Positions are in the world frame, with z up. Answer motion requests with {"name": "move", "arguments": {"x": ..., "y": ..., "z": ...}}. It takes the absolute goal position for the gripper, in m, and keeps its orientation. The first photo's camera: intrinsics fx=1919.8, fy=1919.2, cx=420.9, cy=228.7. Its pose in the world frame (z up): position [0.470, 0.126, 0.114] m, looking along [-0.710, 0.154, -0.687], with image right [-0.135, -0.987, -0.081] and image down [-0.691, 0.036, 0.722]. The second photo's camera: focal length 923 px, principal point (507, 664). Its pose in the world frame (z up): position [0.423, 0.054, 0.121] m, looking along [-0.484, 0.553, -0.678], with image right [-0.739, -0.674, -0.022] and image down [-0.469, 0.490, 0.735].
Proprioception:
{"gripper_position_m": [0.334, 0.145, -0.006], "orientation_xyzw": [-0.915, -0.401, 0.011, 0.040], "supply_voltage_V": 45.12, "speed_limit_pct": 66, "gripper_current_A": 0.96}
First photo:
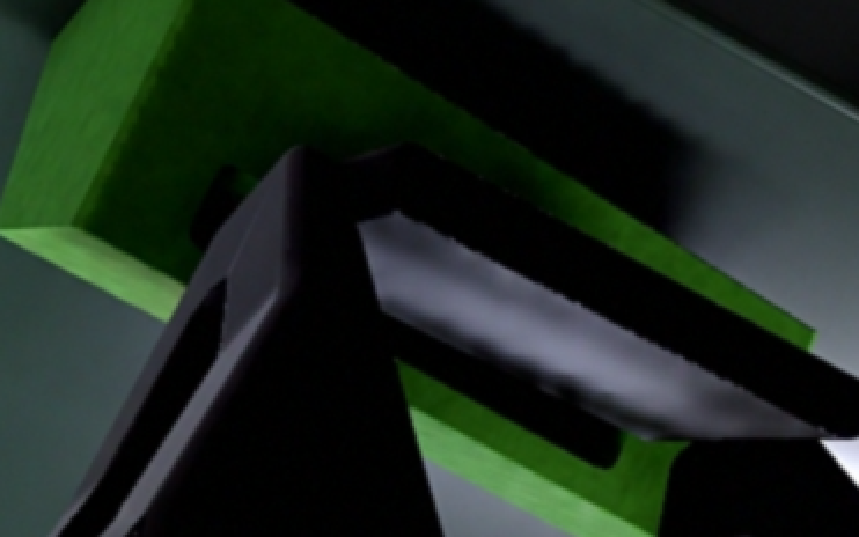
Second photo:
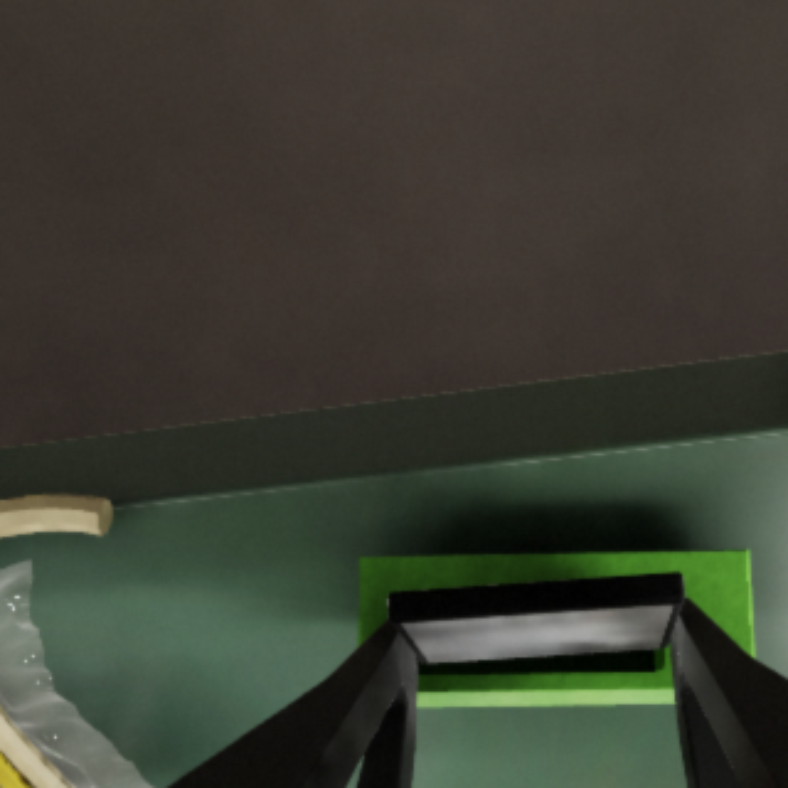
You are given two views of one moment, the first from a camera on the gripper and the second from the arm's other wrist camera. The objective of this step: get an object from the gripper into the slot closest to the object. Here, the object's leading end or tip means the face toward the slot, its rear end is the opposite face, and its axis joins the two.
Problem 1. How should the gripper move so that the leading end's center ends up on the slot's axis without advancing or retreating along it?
{"name": "move", "arguments": {"x": 0.335, "y": 0.147, "z": -0.005}}
